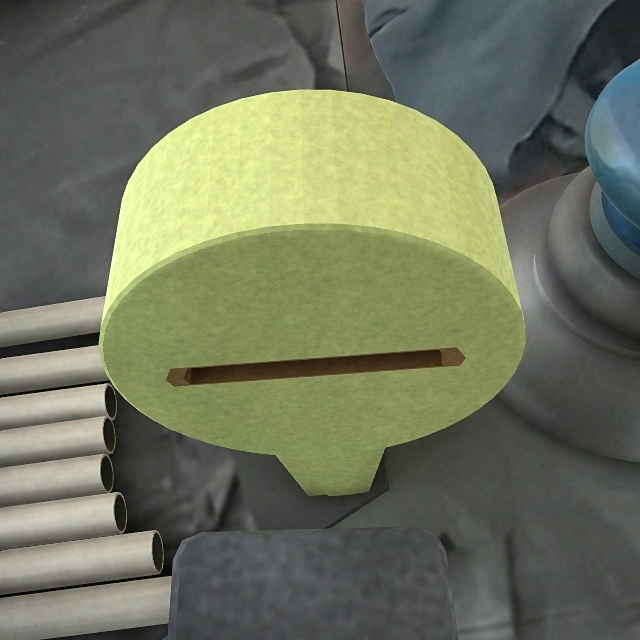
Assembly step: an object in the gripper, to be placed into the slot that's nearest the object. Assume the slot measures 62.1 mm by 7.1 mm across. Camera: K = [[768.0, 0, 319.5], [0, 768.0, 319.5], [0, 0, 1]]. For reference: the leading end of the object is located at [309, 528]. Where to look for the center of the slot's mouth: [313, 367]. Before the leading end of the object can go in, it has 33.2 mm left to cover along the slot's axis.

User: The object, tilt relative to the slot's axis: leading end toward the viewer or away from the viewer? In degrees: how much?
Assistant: 0.4° away
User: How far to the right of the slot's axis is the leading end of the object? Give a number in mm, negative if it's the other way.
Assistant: -1.7
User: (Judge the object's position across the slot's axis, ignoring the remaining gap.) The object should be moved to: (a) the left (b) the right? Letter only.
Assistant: b
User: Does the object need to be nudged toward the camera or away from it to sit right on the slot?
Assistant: Toward it
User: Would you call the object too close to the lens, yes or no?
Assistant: No
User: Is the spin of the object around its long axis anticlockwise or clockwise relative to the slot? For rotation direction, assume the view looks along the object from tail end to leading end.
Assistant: Clockwise
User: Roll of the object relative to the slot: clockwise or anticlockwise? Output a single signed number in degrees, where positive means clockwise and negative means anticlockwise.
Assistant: 7.7
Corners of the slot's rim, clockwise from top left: [180, 369], [448, 349], [447, 365], [187, 384]
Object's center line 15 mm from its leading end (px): [312, 597]
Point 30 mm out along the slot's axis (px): [317, 488]
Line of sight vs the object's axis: 69.4°
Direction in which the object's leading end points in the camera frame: [-0.04, -0.81, 0.58]
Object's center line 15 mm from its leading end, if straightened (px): [311, 597]
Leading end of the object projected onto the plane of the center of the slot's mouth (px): [307, 399]
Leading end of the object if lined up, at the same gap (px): [317, 503]
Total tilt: 1.0°
